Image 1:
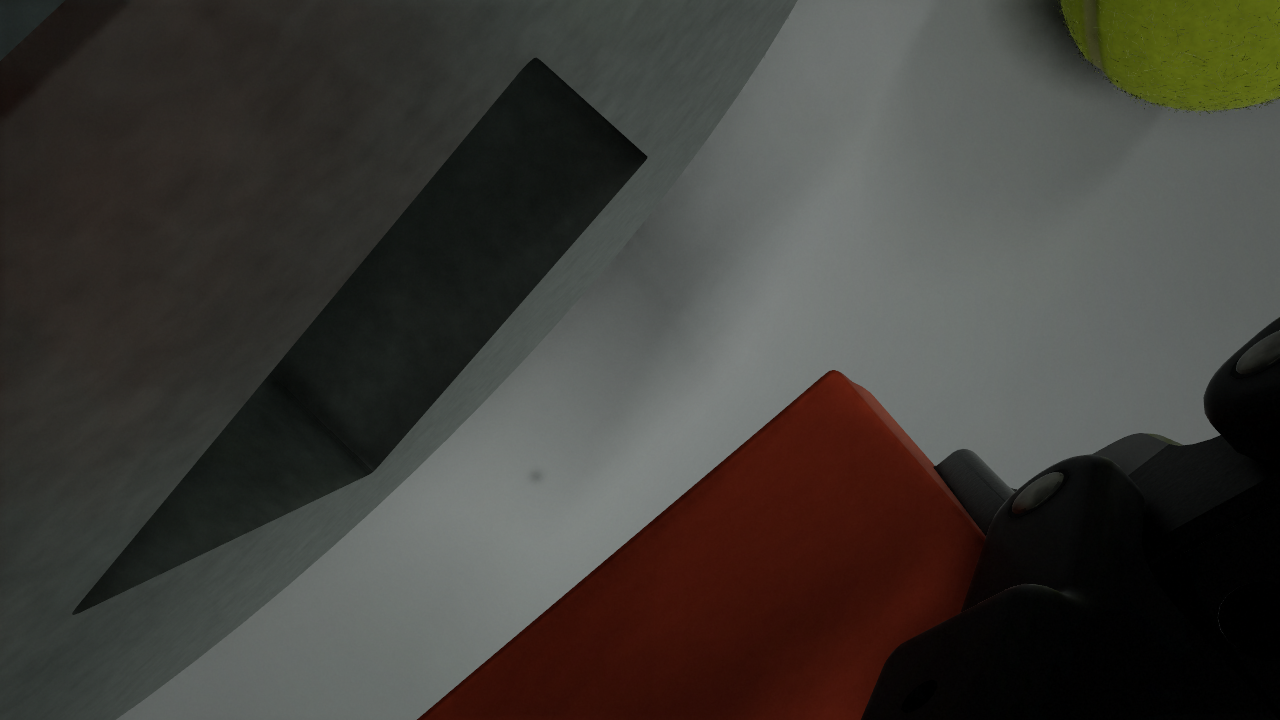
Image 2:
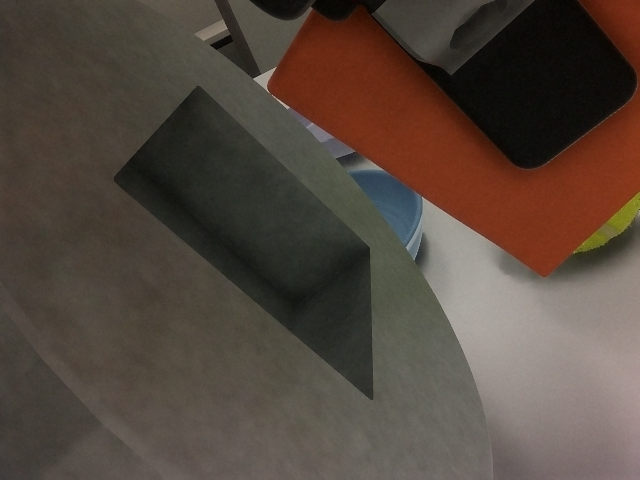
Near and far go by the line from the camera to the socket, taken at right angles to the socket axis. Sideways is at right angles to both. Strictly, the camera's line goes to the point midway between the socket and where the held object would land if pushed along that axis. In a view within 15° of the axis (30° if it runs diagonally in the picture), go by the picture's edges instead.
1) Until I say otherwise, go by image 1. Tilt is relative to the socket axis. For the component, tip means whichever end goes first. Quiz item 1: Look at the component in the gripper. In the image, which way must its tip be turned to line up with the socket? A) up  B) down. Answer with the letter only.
B

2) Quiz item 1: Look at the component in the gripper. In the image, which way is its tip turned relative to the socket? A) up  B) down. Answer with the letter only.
A

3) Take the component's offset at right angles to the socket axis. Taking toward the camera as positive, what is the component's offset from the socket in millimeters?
-4.3 mm

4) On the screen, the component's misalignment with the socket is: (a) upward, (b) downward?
(a) upward

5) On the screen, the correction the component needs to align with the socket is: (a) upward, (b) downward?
(b) downward

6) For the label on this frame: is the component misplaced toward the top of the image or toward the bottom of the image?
Top

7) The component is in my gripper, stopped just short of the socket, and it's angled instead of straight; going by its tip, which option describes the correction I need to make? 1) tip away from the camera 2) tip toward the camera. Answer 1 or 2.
2

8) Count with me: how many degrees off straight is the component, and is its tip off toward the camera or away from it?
9.5 degrees, away from the camera.

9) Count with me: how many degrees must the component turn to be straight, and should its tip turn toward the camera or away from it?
9.5 degrees, toward the camera.
